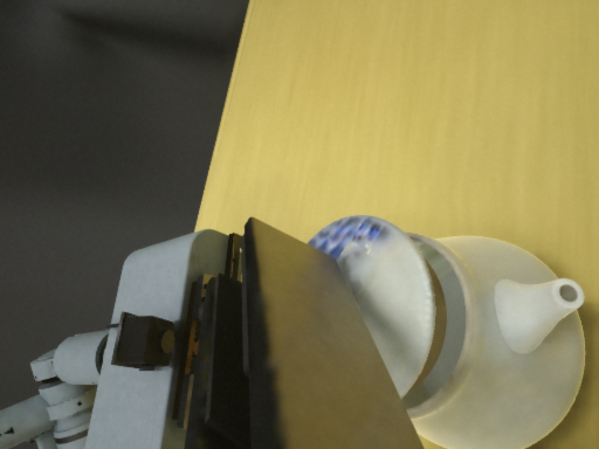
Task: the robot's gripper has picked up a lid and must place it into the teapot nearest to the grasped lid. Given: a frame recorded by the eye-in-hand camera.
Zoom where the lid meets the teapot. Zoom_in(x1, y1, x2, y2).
zoom_in(260, 139, 570, 449)
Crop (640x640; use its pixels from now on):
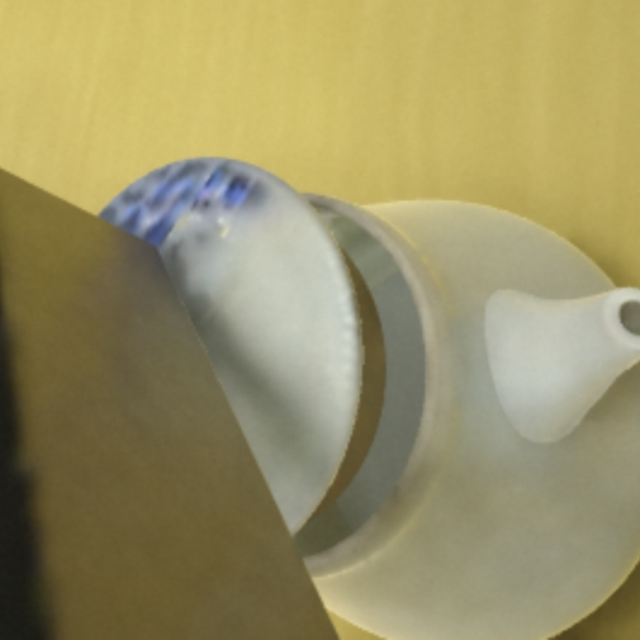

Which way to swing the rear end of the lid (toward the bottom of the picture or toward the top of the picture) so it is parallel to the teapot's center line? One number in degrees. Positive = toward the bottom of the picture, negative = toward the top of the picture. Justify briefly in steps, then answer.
Leading end at (241,367)
10 mm back along its center line: (202,360)
If it were straight, that would be at (200,356)
The difference has a component of 2.6 px toward the bottom of the picture
At about 6.44 px/mm, that's 2.6 / 6.44 = 0.4 mm
Its rear end leans asin(0.4 / 10) = 2° that way, so its leading end points toward the top of the picture
=> -2
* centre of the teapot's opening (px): (261,371)
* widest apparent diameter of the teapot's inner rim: 359 px
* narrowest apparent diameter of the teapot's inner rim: 279 px
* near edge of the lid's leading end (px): (385,402)
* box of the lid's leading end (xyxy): [128, 211, 387, 539]
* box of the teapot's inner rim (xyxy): [140, 203, 424, 560]
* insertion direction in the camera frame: [0.75, 0.29, 0.59]
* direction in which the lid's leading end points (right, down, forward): [0.74, 0.24, 0.63]
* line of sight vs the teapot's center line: 40 degrees
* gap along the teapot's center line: 3.9 mm
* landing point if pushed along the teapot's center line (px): (257,370)
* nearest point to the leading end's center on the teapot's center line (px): (246,367)
